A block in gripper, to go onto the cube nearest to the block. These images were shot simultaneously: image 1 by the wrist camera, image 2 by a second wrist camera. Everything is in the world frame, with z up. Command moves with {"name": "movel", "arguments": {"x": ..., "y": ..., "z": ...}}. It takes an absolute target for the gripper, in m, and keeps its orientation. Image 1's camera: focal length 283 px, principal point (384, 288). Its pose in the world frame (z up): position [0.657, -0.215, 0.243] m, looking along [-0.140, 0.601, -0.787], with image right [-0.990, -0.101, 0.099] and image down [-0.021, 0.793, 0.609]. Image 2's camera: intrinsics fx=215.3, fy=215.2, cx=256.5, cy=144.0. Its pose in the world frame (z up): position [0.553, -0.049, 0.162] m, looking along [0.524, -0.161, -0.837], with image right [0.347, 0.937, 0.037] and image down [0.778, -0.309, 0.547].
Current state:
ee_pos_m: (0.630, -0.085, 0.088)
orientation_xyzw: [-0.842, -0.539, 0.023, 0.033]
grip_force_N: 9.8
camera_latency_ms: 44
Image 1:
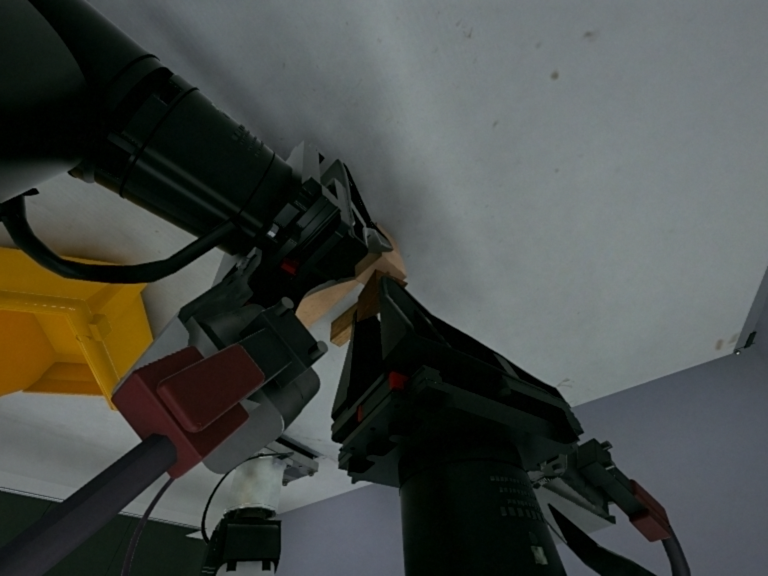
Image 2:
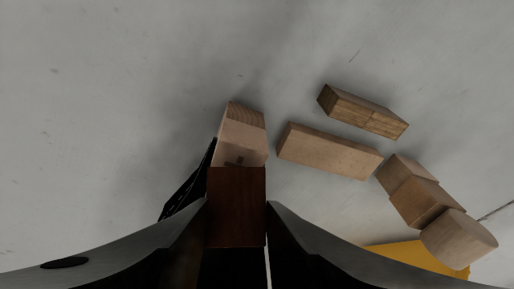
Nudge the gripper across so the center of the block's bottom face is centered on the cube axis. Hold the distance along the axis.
{"name": "movel", "arguments": {"x": 0.629, "y": -0.085, "z": 0.088}}
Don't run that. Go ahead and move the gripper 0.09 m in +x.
{"name": "movel", "arguments": {"x": 0.720, "y": -0.085, "z": 0.088}}
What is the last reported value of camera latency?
44 ms
